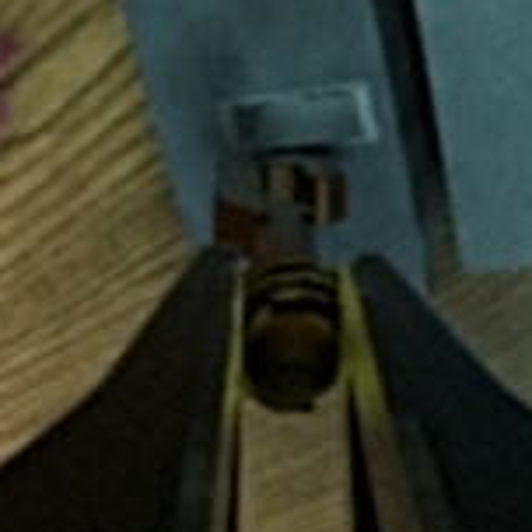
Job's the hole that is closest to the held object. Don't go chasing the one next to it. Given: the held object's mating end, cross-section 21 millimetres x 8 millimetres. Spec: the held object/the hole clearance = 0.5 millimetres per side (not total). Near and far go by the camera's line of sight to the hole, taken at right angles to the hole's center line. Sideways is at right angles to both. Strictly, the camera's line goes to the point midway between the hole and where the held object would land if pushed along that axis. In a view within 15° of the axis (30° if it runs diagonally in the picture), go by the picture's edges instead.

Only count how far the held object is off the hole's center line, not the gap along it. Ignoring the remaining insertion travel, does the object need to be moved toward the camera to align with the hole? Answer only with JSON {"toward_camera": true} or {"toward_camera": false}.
{"toward_camera": true}

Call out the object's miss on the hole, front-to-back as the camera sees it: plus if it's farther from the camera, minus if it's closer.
+10 mm

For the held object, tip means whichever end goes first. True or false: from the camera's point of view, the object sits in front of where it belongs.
False

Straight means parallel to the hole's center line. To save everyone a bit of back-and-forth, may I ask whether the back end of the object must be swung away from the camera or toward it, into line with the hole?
Away

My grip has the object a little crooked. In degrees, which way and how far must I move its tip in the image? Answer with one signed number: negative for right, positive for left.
-7°

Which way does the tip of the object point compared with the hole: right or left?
Left

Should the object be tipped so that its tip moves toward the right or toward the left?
Its tip should move toward the right.

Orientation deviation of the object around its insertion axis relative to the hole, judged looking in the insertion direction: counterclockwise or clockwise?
clockwise
